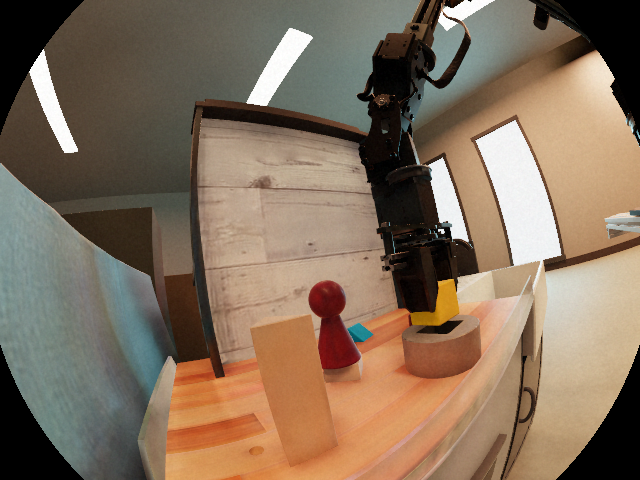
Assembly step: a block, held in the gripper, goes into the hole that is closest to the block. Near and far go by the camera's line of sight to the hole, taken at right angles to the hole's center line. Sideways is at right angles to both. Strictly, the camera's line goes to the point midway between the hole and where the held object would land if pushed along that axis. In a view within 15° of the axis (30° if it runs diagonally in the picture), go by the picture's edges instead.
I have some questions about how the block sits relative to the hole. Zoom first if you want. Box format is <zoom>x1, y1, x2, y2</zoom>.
<zoom>380, 250, 480, 350</zoom>
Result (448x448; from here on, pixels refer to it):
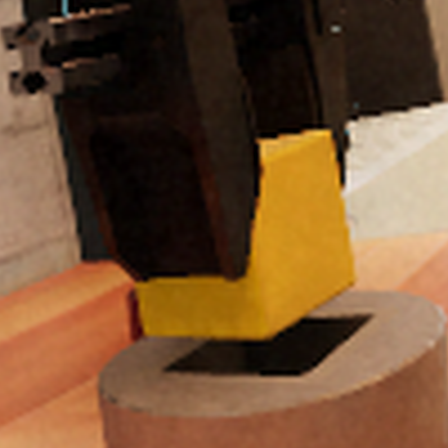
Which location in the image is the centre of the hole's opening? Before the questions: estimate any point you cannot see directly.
(270,344)
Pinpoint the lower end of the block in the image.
(252,312)
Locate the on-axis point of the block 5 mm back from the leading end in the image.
(248,285)
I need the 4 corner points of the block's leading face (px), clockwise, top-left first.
(141,337), (238,288), (360,283), (268,341)
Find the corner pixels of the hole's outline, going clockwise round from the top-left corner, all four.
(157,372), (241,318), (377,314), (305,376)
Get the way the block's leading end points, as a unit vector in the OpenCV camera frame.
[0.20, 0.96, -0.18]
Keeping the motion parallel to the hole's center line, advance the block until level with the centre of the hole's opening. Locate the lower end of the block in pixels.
(256,344)
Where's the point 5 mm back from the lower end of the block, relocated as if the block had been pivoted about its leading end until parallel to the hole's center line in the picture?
(248,285)
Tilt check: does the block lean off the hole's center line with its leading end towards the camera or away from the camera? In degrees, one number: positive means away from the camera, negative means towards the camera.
-0.6
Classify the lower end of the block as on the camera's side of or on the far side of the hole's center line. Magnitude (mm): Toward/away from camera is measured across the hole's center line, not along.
Unclear from this view: somewhere between 1 mm to the camera's side and 11 mm to the far side. I'd look again from closer, or from another side.
